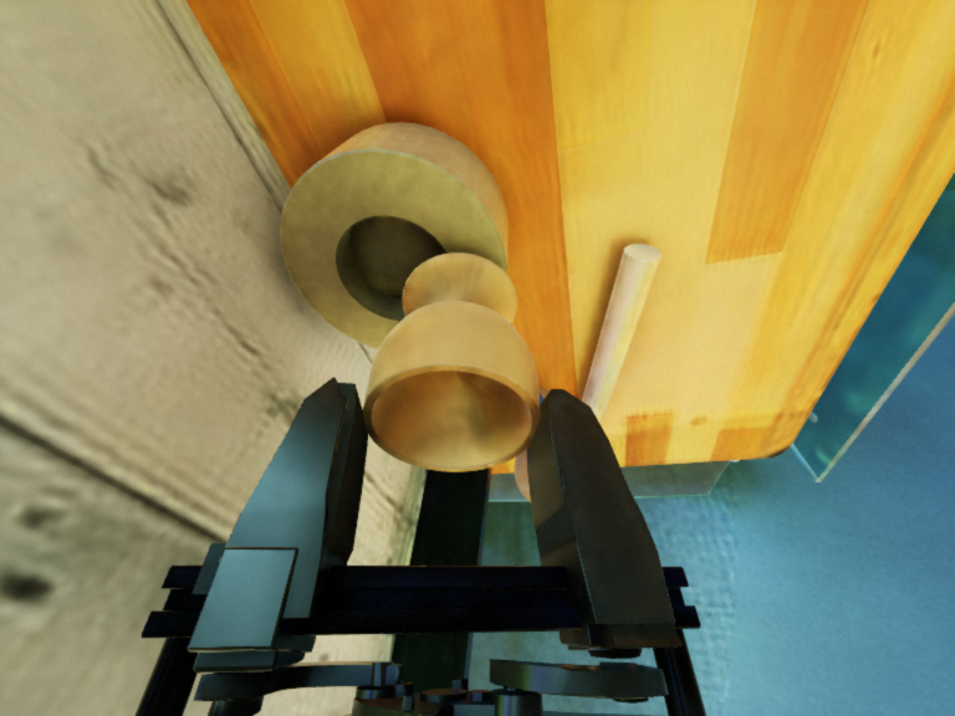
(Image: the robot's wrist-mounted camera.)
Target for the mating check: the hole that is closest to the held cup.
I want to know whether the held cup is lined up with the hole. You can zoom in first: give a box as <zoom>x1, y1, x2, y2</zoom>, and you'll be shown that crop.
<zoom>210, 50, 670, 510</zoom>
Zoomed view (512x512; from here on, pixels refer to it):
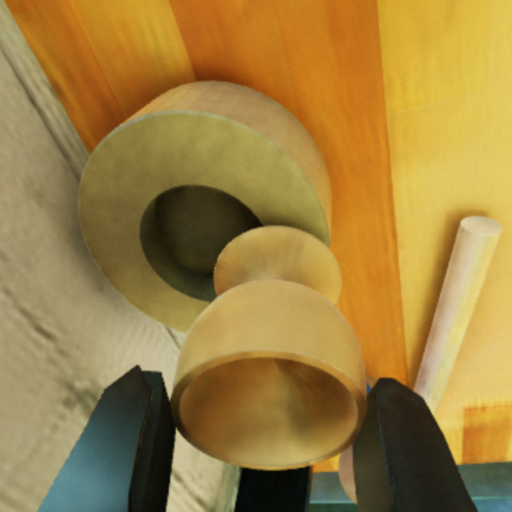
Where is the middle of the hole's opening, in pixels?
(206, 250)
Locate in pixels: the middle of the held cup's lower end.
(278, 281)
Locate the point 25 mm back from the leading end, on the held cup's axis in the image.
(275, 329)
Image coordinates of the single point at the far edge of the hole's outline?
(194, 298)
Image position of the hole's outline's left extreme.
(139, 227)
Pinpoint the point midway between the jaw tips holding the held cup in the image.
(270, 397)
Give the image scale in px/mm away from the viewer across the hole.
2.5
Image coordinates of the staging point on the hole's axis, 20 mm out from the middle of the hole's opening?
(190, 284)
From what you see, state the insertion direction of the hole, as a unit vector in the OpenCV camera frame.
[0.07, -0.68, 0.73]
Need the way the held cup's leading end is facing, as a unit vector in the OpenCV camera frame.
[0.00, -0.68, 0.73]
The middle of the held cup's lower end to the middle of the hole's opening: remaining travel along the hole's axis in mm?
2.9 mm
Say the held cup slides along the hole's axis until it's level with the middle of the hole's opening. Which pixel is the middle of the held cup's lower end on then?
(279, 276)
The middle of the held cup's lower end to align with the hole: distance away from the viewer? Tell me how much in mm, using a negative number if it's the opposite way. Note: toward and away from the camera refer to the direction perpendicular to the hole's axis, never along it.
-0.6
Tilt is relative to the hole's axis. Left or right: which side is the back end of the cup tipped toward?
Right
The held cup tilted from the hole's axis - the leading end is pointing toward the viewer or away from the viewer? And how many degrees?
2° away
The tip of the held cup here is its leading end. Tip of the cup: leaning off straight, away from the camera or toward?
Away
